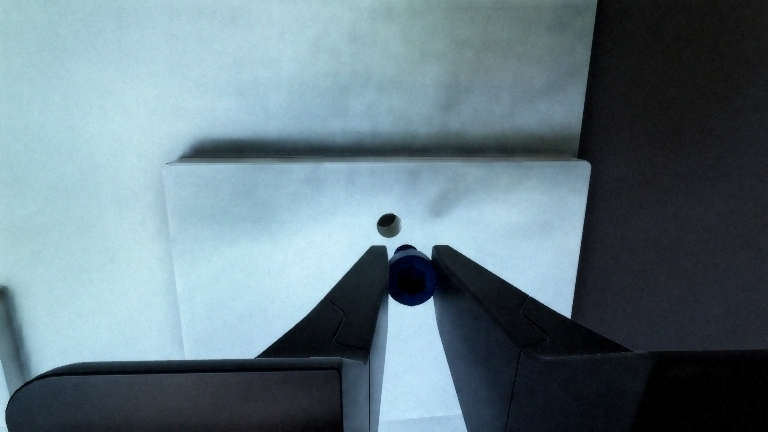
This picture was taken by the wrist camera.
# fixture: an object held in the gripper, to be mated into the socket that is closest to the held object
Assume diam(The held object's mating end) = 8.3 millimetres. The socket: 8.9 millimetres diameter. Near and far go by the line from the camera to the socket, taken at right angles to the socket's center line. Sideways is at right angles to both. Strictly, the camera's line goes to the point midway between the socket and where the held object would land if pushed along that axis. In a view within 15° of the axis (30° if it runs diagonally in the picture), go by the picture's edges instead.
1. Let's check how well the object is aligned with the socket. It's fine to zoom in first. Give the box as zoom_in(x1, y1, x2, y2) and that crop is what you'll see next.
zoom_in(360, 190, 490, 320)
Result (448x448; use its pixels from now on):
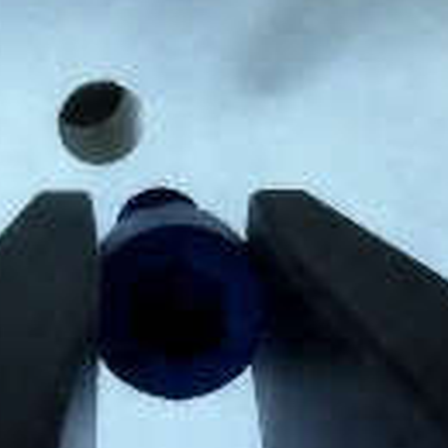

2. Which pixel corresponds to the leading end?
(159,231)

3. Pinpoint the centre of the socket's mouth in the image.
(102,123)

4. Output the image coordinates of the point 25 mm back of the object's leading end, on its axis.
(175,302)

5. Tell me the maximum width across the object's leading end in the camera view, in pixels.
92 px

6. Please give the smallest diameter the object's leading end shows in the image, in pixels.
89 px

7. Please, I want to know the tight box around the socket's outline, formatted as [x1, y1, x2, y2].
[58, 81, 145, 164]

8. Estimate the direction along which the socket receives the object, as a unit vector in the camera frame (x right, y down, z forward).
[-0.13, -0.25, 0.96]

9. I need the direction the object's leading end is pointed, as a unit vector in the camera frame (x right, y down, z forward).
[0.01, -0.11, 0.99]

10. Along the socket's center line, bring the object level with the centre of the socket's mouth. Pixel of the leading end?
(124,162)

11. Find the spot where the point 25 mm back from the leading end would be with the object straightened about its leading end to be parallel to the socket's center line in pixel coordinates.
(219,348)

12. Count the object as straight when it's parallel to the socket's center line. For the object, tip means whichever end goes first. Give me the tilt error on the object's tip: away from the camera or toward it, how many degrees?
Away from the camera, 11°

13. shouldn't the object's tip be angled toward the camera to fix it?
yes

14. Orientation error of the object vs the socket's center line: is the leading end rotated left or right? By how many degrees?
Right, 3°

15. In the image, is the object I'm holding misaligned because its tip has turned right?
Yes

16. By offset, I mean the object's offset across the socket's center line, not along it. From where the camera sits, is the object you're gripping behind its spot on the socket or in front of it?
Behind

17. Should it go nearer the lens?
Yes

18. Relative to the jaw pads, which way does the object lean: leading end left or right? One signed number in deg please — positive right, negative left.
3
